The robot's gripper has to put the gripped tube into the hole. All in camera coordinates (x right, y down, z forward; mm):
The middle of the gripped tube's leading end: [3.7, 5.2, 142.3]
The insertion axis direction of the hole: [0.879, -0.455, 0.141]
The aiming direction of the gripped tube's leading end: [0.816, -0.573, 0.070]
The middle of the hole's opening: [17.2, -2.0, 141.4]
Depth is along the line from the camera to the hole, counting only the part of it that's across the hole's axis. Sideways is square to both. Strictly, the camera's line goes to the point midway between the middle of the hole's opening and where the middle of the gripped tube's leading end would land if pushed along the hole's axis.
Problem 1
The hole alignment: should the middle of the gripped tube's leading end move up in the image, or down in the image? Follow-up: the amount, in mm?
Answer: 0.0 mm
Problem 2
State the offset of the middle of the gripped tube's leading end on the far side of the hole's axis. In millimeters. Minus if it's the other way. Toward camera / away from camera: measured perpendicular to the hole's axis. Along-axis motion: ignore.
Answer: 3.1
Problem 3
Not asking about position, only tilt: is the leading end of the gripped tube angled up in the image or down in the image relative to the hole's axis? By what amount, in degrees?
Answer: up, 7.5°
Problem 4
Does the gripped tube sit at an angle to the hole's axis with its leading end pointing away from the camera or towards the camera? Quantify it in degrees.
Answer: towards, 4.4°
